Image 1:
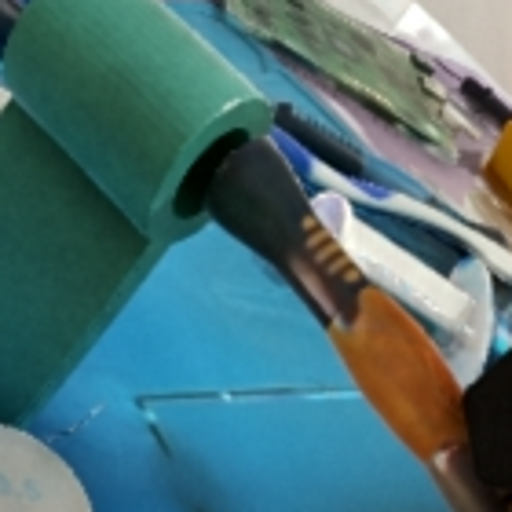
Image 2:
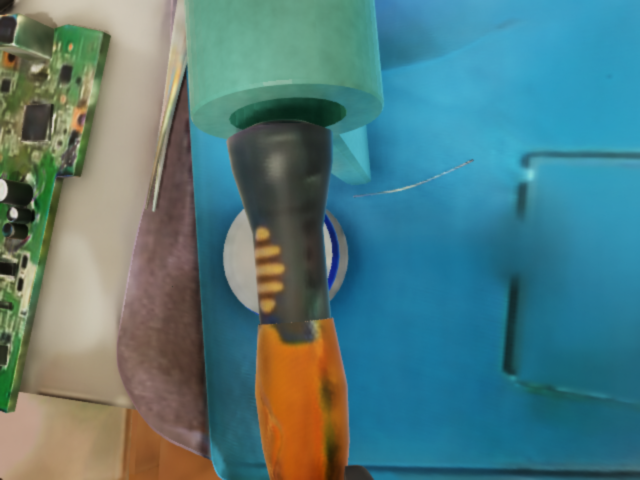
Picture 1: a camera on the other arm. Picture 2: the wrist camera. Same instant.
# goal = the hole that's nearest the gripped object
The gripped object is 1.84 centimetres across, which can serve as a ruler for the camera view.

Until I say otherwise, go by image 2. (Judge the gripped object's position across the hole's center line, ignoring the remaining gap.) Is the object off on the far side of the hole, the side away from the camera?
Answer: No
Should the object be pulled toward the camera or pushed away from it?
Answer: pushed
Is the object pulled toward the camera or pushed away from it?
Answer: pulled
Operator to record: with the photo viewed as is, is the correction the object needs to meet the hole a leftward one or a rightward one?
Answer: Rightward
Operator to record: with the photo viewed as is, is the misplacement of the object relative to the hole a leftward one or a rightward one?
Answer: Leftward
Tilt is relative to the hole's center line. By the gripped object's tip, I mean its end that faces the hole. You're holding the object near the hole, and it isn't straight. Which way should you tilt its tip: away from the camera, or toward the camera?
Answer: away
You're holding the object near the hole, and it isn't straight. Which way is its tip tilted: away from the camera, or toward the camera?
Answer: toward
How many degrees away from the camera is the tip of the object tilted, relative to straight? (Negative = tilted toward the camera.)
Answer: -2°
